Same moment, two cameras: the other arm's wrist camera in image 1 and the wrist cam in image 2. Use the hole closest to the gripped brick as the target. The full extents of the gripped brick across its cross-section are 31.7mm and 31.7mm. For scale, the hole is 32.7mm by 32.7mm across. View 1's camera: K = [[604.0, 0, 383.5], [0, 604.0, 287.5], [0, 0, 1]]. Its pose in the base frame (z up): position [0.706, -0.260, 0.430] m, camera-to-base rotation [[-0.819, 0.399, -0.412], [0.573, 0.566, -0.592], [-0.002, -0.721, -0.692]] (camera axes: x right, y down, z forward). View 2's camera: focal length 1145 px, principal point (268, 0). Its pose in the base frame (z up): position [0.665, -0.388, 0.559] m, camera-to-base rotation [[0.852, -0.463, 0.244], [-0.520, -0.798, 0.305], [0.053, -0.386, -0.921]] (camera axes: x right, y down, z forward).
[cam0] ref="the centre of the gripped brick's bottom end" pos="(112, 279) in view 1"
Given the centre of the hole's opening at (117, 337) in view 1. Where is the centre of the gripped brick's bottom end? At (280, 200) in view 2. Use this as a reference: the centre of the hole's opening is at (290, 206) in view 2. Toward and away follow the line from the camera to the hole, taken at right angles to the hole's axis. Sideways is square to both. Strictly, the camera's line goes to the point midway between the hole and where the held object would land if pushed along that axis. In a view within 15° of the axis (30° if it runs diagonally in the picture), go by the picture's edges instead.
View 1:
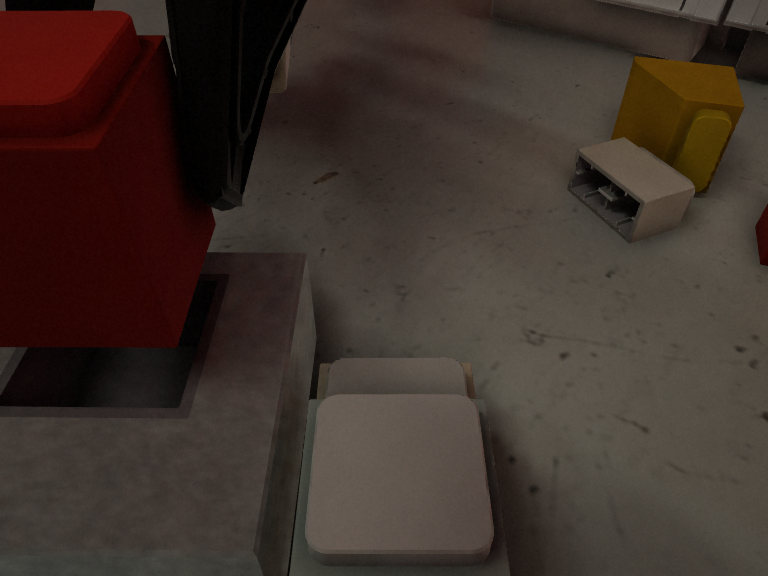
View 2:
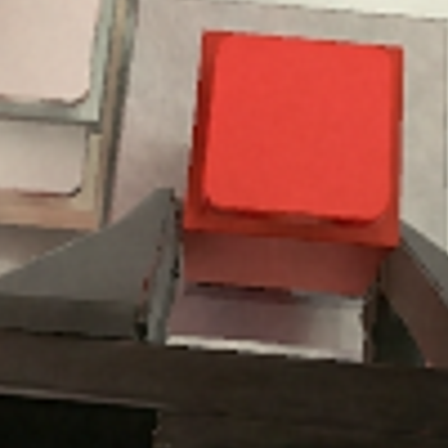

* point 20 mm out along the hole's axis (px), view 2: (298, 181)
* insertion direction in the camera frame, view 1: [0.00, 0.72, 0.69]
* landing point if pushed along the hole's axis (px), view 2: (275, 215)
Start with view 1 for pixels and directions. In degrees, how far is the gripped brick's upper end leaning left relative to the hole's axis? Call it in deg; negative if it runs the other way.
1
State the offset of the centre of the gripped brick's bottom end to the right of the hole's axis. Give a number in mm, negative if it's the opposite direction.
3
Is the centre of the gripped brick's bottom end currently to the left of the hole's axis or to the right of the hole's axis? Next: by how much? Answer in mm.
3 mm right
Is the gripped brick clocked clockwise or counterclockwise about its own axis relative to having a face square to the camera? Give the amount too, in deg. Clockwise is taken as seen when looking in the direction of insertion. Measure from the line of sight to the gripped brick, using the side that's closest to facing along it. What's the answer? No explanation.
33 degrees clockwise
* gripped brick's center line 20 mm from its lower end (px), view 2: (288, 168)
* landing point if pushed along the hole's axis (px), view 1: (133, 329)
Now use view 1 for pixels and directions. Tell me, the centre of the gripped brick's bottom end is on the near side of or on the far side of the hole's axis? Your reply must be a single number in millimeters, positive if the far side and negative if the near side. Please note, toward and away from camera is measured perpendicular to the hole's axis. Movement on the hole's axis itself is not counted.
0
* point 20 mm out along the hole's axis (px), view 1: (81, 260)
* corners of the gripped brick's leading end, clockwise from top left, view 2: (201, 109), (370, 124), (364, 296), (183, 281)
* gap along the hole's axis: 13 mm
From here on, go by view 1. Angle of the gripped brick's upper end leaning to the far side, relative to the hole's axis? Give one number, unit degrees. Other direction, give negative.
-2
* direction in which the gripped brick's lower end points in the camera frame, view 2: [-0.06, 0.42, 0.91]
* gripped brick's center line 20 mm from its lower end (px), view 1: (70, 191)
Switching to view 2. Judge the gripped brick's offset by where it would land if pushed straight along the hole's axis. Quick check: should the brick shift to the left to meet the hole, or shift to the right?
It should shift to the right.
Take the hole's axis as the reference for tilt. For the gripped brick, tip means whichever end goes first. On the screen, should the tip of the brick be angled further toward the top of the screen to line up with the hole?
Yes
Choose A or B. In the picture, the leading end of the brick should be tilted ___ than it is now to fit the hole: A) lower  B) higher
B
